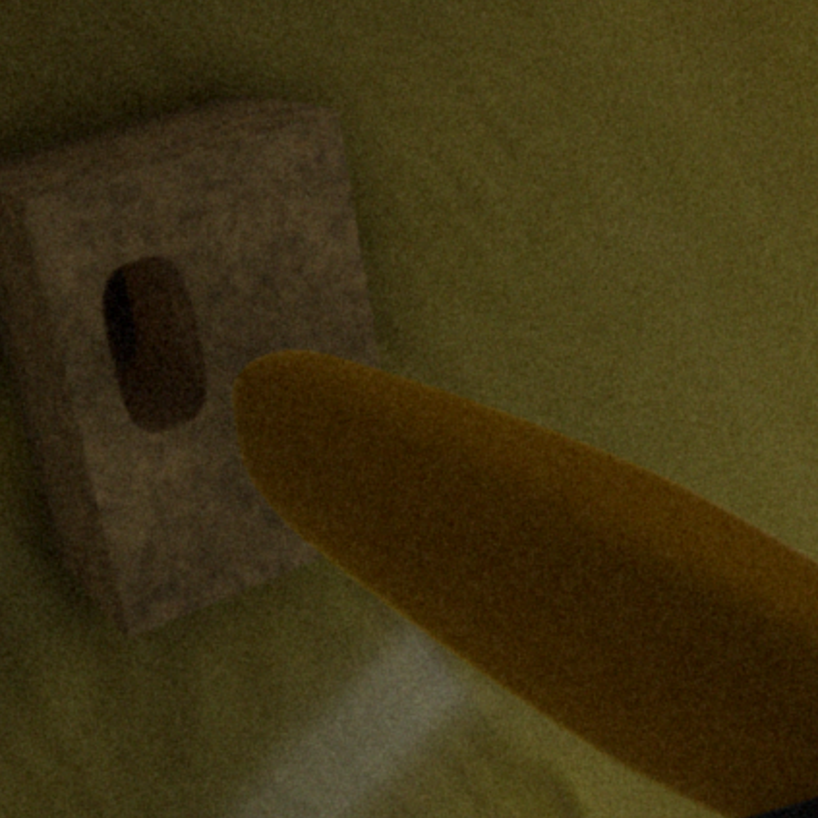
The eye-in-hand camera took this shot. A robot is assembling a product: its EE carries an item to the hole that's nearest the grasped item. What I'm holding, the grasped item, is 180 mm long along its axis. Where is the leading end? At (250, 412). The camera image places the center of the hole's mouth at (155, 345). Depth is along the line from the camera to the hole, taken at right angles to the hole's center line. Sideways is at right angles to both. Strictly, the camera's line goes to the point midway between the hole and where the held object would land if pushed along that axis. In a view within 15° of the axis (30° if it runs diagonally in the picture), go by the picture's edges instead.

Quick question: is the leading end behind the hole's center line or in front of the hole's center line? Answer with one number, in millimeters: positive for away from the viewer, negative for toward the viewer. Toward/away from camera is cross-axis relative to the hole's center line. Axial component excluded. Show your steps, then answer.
Leading end at (250, 412), hole at (155, 345)
Gap along the axis ≈ 35.2 mm
Pushed straight in, it lands at (124, 334)
Its miss has a component of 32.4 px toward the viewer
Scale that way ≈ 7.33 px/mm
Offset = 32.4 / 7.33 = 4.4 mm
Final answer: -4.4

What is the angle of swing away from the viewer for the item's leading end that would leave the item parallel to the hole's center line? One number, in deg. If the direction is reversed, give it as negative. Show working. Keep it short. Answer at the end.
If it were straight, the item would be seen about 31° from end-on
It's seen about 41° from end-on
Its back end leans 41 - 31 = 10° away from the viewer, so its leading end points toward the viewer
Final answer: 10

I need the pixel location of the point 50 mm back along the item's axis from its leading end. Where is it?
(665, 635)

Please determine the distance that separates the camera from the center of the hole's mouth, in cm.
16.7 cm

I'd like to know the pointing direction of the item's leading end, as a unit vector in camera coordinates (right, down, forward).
[-0.55, -0.24, 0.80]

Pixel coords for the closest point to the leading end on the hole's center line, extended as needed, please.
(287, 425)
